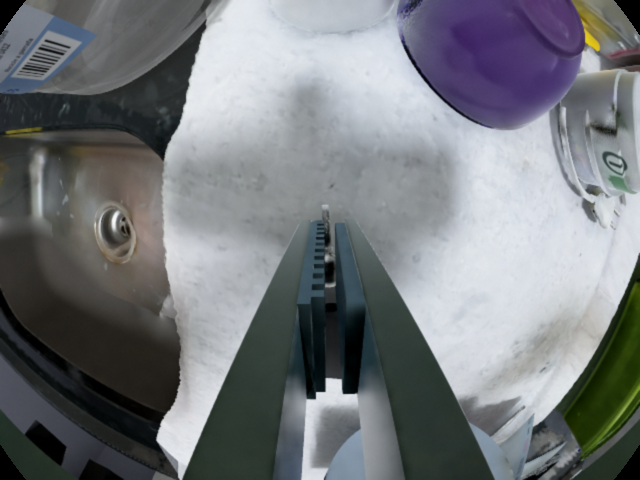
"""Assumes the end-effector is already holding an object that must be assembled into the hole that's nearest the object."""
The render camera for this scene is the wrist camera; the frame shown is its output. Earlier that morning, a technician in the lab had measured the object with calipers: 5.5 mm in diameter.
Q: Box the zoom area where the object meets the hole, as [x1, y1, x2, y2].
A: [240, 140, 420, 320]
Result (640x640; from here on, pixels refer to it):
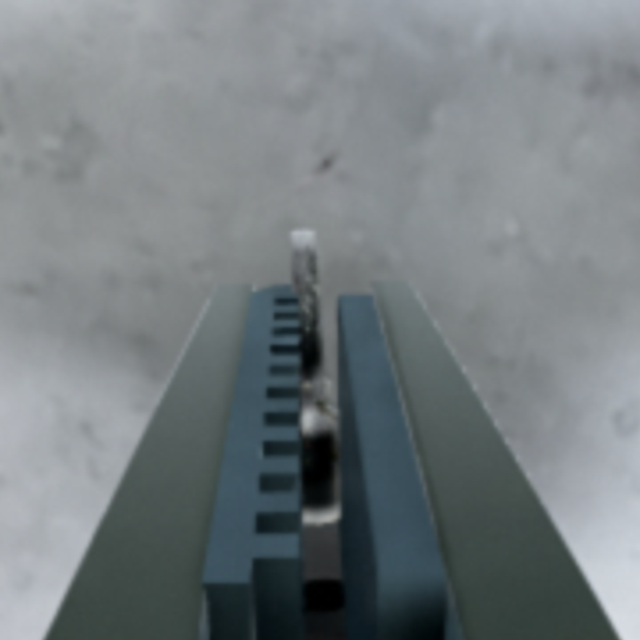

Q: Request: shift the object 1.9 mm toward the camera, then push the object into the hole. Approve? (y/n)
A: No. Swing the object's rear end 3° away from the camera, pivoting on its leading end. Then make that move, and slide it straight in.
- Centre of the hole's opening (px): (322, 595)
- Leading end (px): (316, 517)
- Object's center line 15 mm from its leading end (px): (309, 364)
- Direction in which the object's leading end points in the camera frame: [0.05, 0.95, 0.30]
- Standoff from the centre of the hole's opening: 7.3 mm
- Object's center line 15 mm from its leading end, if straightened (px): (308, 362)
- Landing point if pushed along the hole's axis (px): (320, 585)
